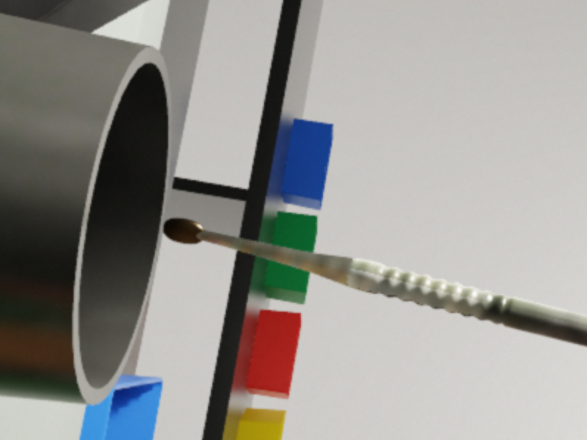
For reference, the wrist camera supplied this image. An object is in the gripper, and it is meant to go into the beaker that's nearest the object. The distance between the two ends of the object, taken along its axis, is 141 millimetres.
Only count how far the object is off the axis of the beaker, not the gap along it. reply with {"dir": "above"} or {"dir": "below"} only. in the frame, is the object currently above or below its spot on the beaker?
{"dir": "above"}
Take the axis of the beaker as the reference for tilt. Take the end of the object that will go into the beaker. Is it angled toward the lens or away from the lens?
Away from the lens
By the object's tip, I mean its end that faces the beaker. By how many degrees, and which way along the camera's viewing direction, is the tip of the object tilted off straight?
10° away from the camera
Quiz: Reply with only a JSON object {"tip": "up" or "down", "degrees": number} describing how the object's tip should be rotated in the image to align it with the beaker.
{"tip": "down", "degrees": 5}
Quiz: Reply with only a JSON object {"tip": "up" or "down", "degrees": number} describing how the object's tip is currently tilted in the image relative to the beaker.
{"tip": "up", "degrees": 5}
